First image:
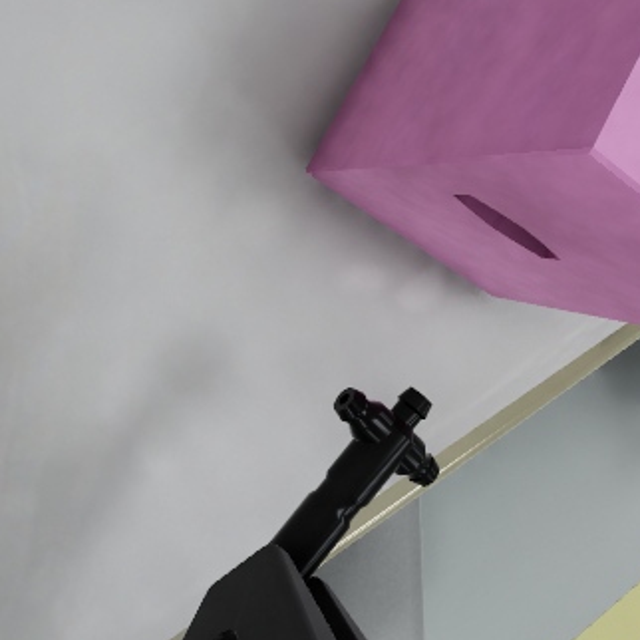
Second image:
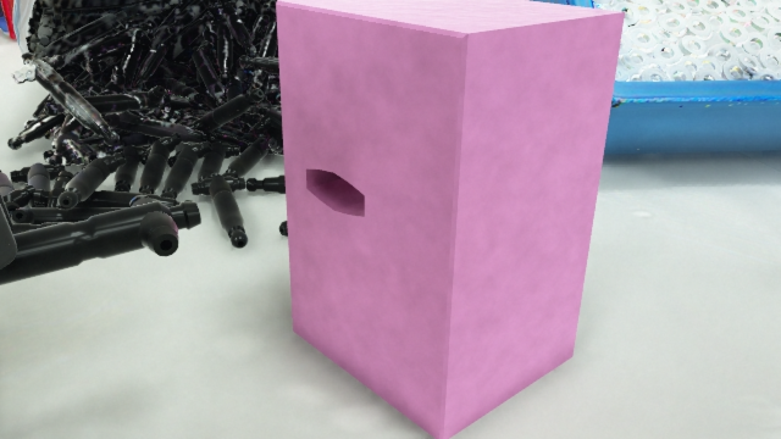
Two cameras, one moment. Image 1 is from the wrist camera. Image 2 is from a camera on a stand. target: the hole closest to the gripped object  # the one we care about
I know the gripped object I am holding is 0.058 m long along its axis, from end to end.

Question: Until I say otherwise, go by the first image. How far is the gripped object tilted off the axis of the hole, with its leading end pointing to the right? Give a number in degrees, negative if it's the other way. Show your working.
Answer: Leading end at (421, 395)
30 mm back along its center line: (303, 543)
If it were straight, that would be at (334, 564)
The difference has a component of 37.5 px to the left
At about 6.48 px/mm, that's 37.5 / 6.48 = 5.8 mm
Its back end leans asin(5.8 / 30) = 11° that way, so its leading end points to the right
So: 11
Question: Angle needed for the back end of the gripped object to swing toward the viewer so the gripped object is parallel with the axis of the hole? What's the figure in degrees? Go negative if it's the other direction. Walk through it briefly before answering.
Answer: If it were straight, the gripped object would be seen about 87° from end-on
It's seen about 84° from end-on
Its back end leans 87 - 84 = 3° toward the viewer, so its leading end points away from the viewer
So: -3
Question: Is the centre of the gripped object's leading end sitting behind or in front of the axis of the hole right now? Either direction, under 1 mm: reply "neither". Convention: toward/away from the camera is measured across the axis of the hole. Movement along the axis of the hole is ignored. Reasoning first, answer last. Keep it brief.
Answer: The first image: leading end at (421, 395), hole at (507, 227)
The second image: leading end at (197, 212), hole at (334, 191)
Let g be the gap along the axis, d the offset away from the first image's camera, and s the offset to the right in the first image
s ≈ 0.1 mm
In the first image it looks 30.5 mm out along the axis: 0.96 g + 0.27 d = 30.5
In the second image it looks -3.7 mm across the axis (down is positive): 0.99 d - 0.12 s = -3.7
Solving: g = 32.8 mm, d = -3.7 mm
So: In front
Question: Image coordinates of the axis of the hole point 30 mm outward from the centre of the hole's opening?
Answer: (427, 381)
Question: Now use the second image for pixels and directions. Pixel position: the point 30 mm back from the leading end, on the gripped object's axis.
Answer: (33, 253)
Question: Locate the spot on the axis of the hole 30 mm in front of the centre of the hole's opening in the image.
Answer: (216, 226)
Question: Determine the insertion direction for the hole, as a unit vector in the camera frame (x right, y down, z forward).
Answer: [0.75, -0.26, 0.61]
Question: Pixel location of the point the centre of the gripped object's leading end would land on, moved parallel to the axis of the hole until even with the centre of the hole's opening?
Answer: (328, 176)
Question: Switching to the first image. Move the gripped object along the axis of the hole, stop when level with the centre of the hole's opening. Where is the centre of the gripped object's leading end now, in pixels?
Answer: (510, 222)
